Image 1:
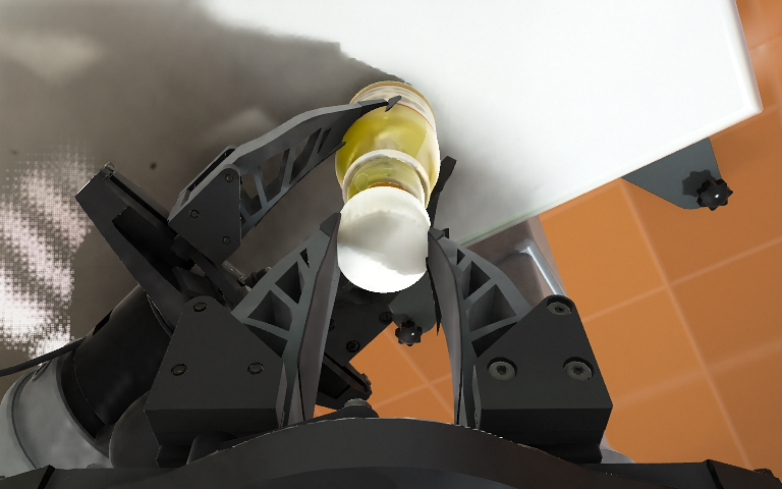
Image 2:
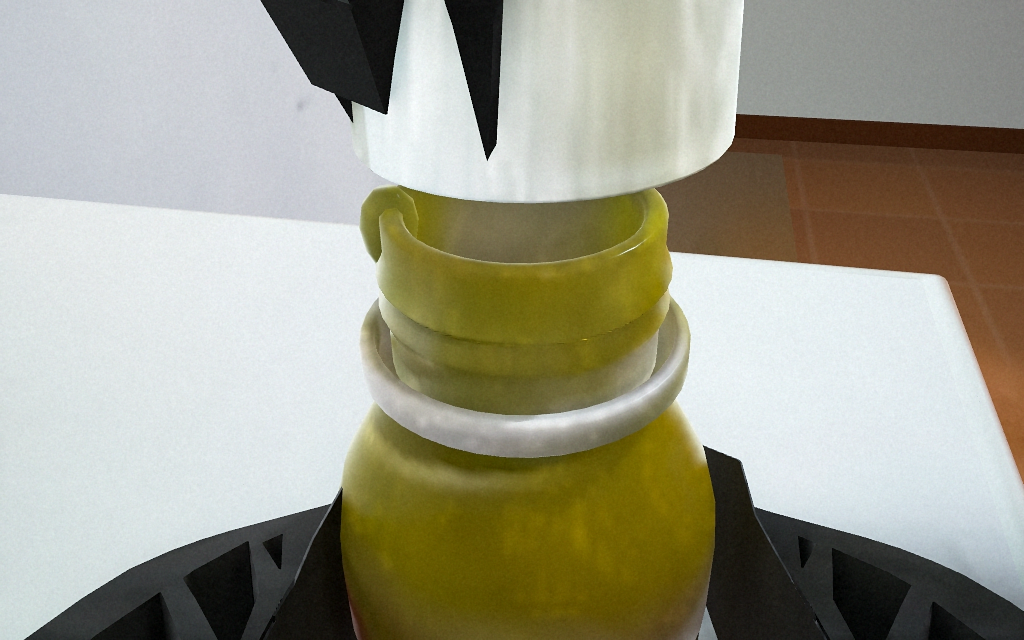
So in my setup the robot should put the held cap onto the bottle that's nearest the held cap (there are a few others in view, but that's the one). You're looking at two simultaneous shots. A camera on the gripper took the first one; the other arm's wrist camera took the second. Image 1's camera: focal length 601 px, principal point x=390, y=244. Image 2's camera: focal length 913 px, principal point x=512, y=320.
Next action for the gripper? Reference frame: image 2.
Tilt the held cap's tail end 3 degrees closer to the camera, pivoting on its leading end. Move the held cap 0.3 cm left and 0.2 cm farther from the camera. Then slide it straight on.
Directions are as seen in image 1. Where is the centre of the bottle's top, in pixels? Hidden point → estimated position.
x=383, y=210
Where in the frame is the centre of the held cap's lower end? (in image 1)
x=383, y=228
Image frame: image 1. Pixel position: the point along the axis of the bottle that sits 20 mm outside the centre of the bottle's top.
x=381, y=241
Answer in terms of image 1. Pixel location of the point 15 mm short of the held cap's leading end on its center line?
x=383, y=251
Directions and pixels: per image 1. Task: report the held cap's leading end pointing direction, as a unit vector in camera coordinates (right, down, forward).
[0.00, -0.50, 0.86]
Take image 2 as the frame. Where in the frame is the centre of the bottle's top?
x=513, y=198
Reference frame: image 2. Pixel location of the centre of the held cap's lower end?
x=541, y=132
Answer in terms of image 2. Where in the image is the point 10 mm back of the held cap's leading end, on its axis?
x=539, y=8
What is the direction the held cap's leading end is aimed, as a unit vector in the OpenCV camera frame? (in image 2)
[0.04, 0.87, 0.50]
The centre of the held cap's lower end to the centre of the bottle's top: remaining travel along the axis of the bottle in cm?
0.7 cm
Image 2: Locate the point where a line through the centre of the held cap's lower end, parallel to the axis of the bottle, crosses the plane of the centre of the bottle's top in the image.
x=541, y=206
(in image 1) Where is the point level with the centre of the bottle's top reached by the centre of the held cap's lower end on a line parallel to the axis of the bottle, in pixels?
x=384, y=218
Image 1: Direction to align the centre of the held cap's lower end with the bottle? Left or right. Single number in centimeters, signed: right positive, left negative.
0.0
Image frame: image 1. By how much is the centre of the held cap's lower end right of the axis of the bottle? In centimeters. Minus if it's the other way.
0.0
